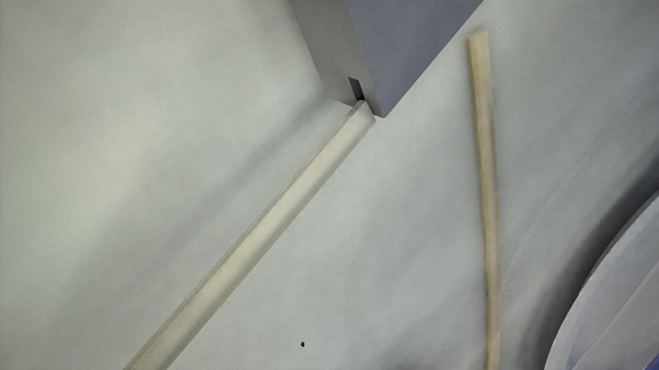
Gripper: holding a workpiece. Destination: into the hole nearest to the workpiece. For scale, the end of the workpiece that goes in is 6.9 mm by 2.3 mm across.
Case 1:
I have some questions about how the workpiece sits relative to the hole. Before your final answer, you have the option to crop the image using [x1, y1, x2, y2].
[280, 70, 430, 220]
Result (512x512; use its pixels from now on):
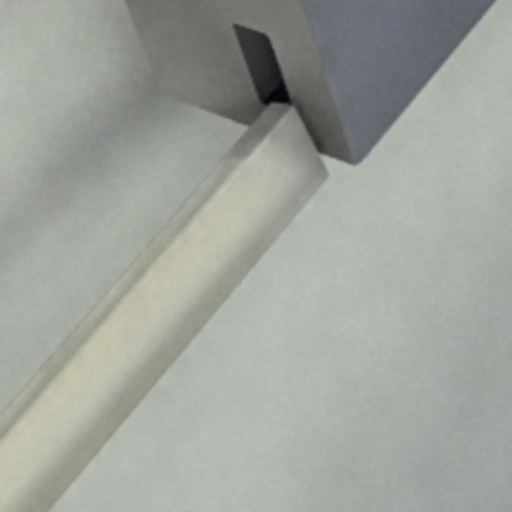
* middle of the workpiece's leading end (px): (300, 139)
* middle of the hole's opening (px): (264, 70)
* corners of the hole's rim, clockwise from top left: (231, 22), (268, 35), (296, 116), (260, 103)
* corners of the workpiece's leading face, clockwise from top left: (269, 101), (294, 103), (330, 177), (306, 173)
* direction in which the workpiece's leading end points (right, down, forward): [0.59, -0.69, 0.42]
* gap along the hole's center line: 1 mm
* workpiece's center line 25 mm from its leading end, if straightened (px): (74, 404)
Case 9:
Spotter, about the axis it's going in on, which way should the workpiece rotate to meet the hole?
Clockwise
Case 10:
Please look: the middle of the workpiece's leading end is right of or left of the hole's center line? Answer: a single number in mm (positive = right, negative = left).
5
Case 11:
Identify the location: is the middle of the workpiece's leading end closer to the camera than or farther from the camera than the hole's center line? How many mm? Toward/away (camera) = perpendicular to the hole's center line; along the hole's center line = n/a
farther, 2 mm
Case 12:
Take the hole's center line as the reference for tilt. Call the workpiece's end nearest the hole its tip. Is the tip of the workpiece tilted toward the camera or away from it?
away
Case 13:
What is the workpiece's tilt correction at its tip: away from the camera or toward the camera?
The tip needs 3.7° toward the camera.
